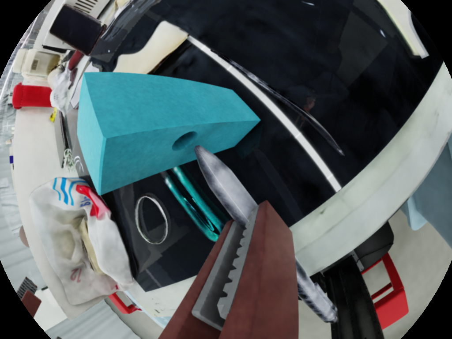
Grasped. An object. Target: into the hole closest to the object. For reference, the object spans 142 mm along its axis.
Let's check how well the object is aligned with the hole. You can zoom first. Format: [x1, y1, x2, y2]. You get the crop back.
[160, 110, 280, 230]
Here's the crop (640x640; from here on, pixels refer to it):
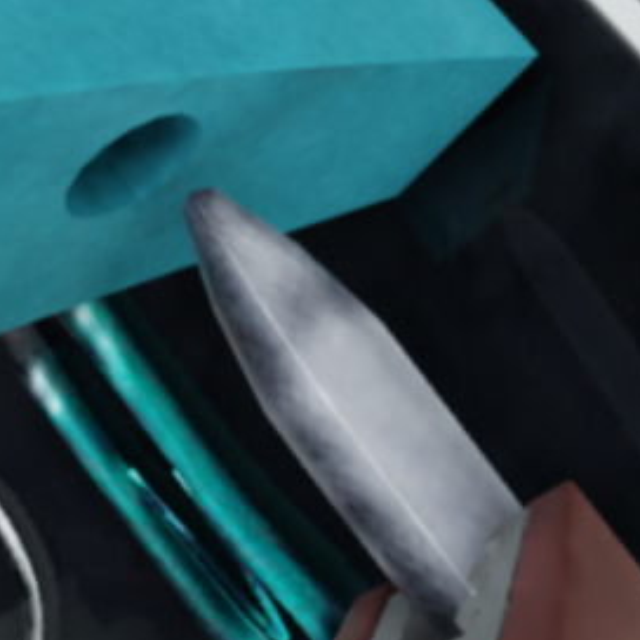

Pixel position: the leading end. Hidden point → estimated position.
(190, 189)

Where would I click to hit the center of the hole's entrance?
(135, 167)

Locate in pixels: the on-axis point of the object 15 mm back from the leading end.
(313, 353)

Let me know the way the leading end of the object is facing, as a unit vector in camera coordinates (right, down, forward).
[-0.61, -0.80, 0.00]

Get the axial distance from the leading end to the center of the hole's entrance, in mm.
1.7

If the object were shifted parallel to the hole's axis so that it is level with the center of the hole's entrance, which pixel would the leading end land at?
(177, 172)

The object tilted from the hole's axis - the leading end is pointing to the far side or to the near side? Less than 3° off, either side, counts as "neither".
near side

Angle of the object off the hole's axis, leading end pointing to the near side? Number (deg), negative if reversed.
7.4

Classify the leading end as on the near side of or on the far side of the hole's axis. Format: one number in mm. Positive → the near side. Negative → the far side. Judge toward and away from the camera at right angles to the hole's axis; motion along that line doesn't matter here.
-5.6

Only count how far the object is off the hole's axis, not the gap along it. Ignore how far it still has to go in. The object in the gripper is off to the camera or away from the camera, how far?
Away from the camera, 5.6 mm.

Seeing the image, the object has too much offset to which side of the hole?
The right
